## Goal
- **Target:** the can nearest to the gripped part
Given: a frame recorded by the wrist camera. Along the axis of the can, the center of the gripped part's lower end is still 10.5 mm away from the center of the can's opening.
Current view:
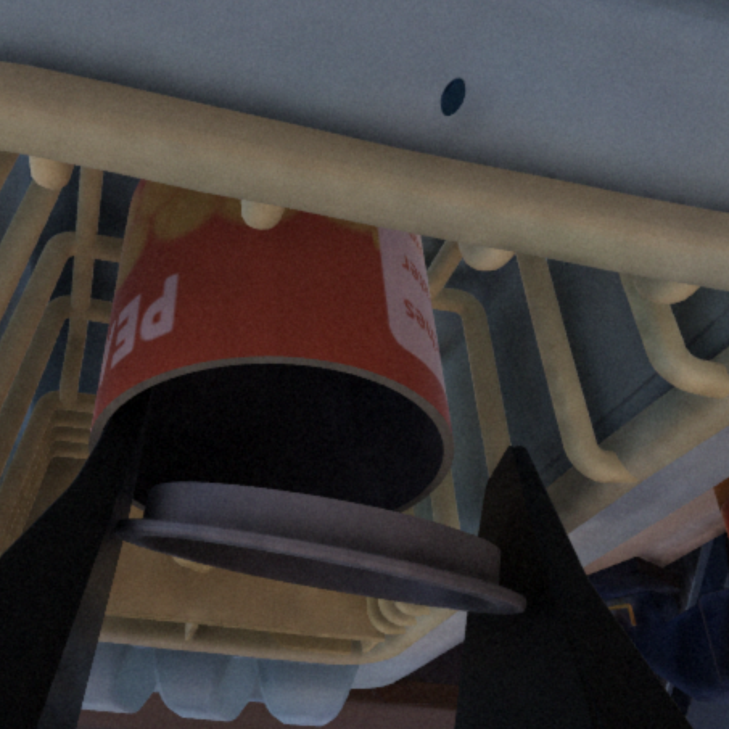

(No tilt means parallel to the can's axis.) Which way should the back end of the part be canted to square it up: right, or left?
It should be canted right.

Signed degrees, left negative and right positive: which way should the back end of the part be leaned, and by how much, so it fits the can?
+10°

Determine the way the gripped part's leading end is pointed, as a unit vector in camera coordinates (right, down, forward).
[0.19, -0.95, 0.26]

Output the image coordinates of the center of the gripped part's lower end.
(319, 524)

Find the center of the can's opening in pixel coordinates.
(269, 462)

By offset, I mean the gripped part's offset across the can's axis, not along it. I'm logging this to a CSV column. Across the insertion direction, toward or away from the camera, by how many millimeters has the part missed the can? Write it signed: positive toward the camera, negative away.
-2.2

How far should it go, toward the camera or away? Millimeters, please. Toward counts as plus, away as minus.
+2.2 mm

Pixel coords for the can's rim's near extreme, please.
(264, 361)

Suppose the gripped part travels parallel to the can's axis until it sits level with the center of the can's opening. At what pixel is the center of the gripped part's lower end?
(318, 468)

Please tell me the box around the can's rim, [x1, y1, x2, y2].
[97, 363, 442, 531]

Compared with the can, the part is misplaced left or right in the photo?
Right

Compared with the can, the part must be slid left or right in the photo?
Left

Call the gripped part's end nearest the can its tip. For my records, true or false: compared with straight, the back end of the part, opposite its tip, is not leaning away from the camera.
False

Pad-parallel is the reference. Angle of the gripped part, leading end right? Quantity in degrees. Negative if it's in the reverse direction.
1
